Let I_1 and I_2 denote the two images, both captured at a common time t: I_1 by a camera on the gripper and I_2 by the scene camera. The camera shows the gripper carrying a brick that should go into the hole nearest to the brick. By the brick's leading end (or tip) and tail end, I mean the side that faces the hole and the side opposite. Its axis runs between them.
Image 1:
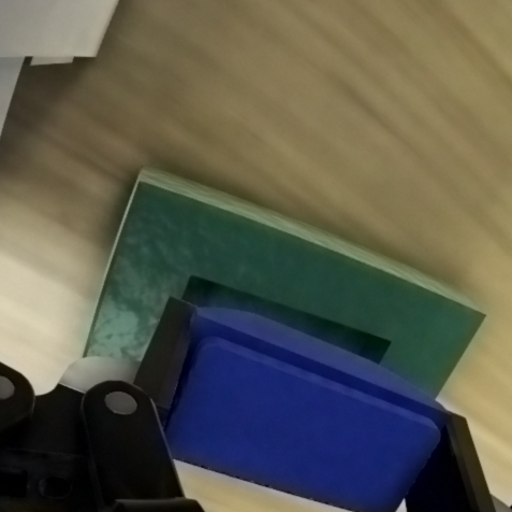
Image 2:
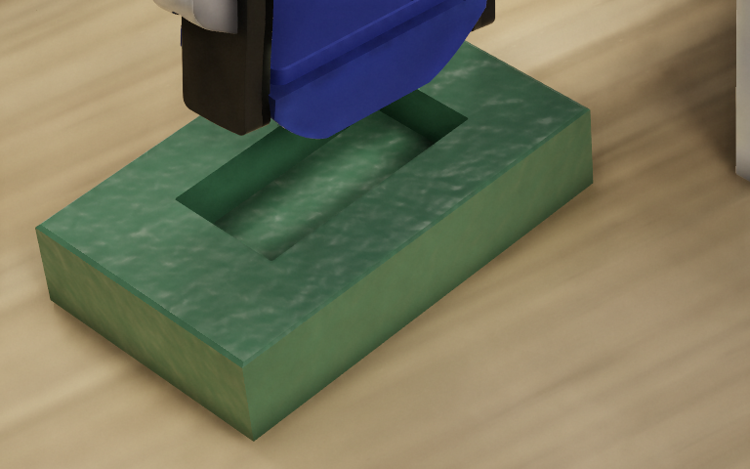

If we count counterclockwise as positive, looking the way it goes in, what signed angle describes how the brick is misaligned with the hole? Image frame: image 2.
-3°
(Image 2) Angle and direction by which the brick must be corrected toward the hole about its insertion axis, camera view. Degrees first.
3° counterclockwise
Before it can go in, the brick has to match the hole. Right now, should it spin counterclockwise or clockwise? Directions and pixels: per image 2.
counterclockwise
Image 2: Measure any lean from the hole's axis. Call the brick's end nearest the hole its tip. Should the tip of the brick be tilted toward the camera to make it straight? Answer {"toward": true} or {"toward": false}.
{"toward": true}
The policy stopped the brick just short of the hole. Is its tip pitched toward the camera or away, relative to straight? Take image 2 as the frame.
Its tip is pitched away from the camera.
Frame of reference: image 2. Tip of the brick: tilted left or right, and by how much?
Left by 8°
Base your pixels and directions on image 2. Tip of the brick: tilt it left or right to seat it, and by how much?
Right by 8°
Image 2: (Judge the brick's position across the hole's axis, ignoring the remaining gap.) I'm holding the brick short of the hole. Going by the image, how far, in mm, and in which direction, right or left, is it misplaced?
4.3 mm, right
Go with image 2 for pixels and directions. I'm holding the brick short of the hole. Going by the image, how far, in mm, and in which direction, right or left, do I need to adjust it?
4.3 mm, left
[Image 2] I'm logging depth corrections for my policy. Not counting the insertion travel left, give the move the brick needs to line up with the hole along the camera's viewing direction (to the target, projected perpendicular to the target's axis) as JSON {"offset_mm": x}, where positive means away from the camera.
{"offset_mm": 0.6}
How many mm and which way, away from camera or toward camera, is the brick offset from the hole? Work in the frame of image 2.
0.6 mm toward the camera.
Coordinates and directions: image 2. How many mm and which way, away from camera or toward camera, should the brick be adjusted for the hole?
0.6 mm away from the camera.
